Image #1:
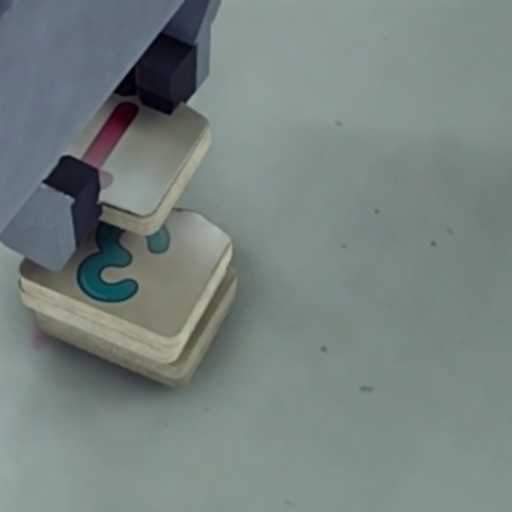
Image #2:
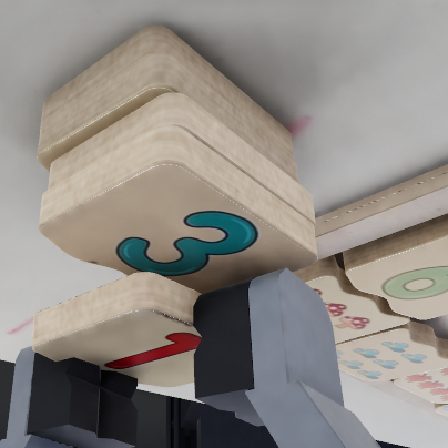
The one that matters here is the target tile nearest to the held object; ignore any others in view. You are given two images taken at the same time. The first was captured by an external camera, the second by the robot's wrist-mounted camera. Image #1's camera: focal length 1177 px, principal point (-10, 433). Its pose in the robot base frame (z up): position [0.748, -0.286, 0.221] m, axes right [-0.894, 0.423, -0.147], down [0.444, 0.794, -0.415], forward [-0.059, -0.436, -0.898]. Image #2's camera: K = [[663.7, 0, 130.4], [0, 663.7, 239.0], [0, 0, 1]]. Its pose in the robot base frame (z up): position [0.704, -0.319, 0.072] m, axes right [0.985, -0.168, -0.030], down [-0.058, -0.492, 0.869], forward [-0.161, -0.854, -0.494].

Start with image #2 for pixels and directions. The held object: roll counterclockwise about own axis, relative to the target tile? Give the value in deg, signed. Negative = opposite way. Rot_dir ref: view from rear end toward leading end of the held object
-1

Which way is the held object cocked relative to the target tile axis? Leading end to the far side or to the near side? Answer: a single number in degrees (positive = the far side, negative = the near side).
-2

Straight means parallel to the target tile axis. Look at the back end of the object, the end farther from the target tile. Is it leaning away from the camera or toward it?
Away

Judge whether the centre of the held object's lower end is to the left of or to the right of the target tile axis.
left

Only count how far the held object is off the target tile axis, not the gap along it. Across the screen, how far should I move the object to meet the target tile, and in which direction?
3.7 mm to the right

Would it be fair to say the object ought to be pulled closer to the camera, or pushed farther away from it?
pulled

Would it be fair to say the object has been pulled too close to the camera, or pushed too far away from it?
pushed

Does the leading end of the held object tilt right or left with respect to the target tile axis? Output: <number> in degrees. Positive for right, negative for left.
-3

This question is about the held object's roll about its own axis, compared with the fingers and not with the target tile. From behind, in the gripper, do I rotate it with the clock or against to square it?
with

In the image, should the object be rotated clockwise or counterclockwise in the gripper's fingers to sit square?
clockwise
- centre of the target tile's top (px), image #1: (126, 250)
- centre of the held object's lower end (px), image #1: (107, 157)
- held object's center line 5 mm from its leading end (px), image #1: (104, 141)
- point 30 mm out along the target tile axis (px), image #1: (118, 154)
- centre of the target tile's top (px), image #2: (177, 248)
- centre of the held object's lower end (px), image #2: (154, 323)
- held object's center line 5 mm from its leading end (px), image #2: (155, 351)
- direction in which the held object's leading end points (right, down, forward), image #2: [-0.02, -0.89, 0.46]
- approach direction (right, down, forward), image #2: [0.03, -0.87, 0.49]
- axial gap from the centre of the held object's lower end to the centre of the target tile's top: 3.6 mm
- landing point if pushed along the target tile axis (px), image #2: (154, 304)
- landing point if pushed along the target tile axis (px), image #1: (108, 168)

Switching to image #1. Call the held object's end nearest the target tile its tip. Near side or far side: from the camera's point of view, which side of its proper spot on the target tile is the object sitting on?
Far side
